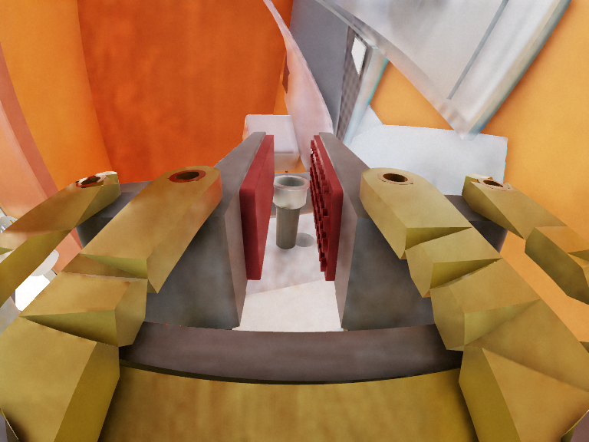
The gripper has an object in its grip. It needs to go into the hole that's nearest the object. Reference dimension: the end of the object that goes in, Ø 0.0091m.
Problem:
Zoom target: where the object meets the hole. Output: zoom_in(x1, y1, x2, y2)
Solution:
zoom_in(220, 140, 350, 270)
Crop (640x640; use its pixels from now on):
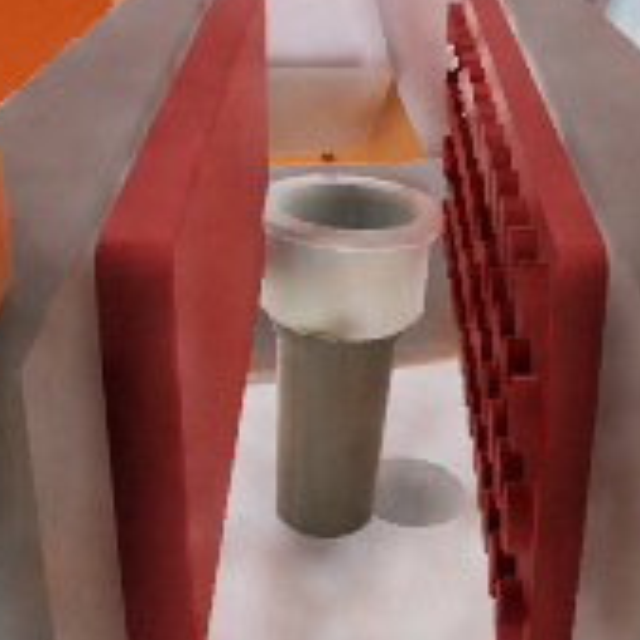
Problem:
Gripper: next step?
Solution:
Tilt the object's back end 7° closer to the camera, pivoting on its leading end. Shift the object 7 mm right and 7 mm farther from the camera. Then guide it straight in.
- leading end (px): (323, 515)
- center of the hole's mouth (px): (409, 491)
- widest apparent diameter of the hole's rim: 115 px
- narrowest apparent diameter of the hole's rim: 68 px
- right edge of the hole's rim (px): (467, 498)
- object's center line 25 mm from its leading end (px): (345, 235)
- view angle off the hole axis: 54°
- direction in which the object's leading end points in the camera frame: [-0.08, 0.89, 0.45]
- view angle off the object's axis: 59°
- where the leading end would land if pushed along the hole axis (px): (321, 525)
